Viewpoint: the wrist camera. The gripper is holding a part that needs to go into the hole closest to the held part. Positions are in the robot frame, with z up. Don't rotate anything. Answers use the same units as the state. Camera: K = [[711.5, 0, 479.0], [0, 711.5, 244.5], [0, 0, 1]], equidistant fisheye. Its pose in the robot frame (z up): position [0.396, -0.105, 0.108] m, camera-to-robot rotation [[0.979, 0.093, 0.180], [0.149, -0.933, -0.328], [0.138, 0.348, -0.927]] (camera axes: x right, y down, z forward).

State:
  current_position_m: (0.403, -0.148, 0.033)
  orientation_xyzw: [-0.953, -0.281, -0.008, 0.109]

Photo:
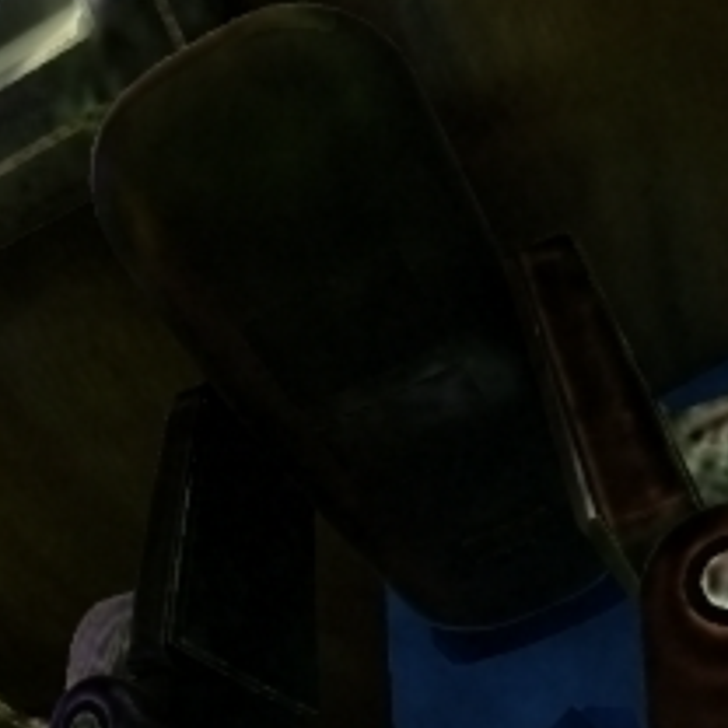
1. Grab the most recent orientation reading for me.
[-0.953, -0.281, -0.008, 0.109]
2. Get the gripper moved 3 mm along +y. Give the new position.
(0.403, -0.145, 0.033)
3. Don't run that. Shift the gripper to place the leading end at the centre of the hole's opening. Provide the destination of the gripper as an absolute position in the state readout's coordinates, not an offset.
(0.403, -0.149, 0.033)
